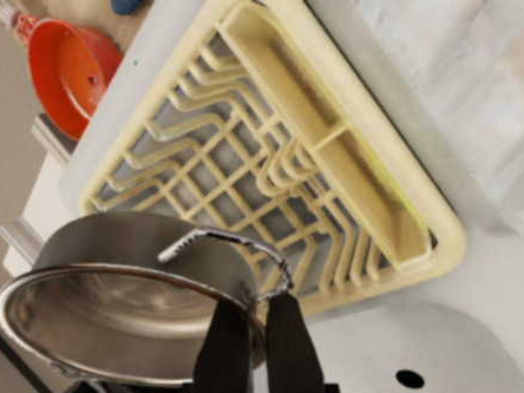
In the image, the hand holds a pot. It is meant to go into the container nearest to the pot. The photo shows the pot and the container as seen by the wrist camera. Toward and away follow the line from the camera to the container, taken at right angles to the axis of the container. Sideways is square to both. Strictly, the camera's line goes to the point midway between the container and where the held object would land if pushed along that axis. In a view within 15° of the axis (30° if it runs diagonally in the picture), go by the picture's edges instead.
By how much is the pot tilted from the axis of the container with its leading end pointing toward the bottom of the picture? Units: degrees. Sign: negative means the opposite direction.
-29
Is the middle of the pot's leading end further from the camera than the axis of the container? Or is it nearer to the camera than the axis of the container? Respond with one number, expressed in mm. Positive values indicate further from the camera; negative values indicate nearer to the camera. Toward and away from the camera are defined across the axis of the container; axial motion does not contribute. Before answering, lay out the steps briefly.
Leading end at (154, 278), container at (206, 227)
Gap along the axis ≈ 36.9 mm
Pushed straight in, it lands at (200, 237)
Its miss has a component of 11.3 px further from the camera
Scale that way ≈ 1.32 px/mm
Offset = 11.3 / 1.32 = 8.6 mm
Answer: 8.6
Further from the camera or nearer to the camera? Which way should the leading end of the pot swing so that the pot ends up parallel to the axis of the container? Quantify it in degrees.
6° nearer
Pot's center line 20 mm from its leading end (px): (144, 319)
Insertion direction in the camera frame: [0.49, -0.47, 0.73]
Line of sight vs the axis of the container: 46°
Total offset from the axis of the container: 8.7 mm
